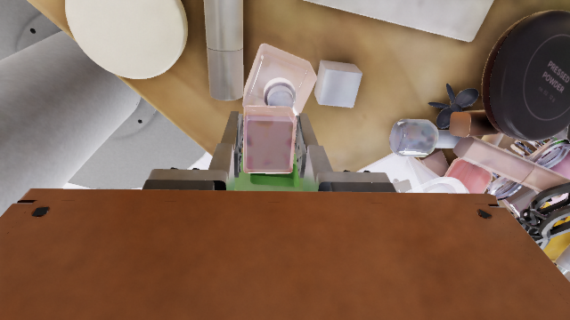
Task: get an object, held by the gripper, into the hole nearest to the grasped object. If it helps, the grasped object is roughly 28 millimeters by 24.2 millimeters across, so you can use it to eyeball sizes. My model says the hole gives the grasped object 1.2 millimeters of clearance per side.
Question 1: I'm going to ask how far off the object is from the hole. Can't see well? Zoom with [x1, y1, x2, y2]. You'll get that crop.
[190, 70, 350, 230]
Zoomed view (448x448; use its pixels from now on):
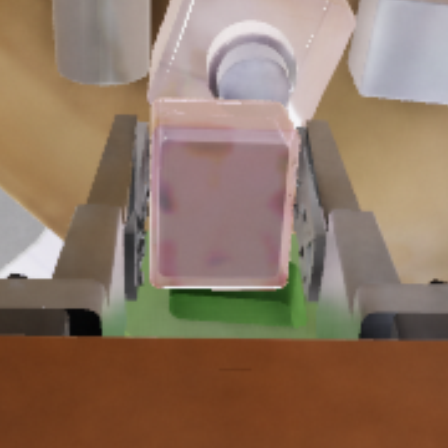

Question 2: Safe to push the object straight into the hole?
No. Tilt the object's back end 4 degrees right and 7 degrees toward the camera, pivoting on its leading end. Twist it 2 degrees clockwise, as seen from its back end. Move the object 5 mm right and 8 mm away from the camera. Then push it straight in.

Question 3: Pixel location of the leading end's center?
[215, 265]

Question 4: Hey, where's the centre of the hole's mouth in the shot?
[237, 288]

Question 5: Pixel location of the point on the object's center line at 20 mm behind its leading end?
[220, 176]

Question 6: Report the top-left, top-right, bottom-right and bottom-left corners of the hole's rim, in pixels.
[171, 251], [296, 261], [309, 328], [168, 318]

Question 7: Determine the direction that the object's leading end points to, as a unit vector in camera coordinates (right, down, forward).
[-0.07, 0.91, 0.42]

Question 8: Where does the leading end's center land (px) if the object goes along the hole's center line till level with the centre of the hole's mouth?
[209, 306]

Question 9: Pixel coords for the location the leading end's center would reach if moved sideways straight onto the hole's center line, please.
[243, 248]

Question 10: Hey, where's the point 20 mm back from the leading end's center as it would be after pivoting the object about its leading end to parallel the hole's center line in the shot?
[226, 182]
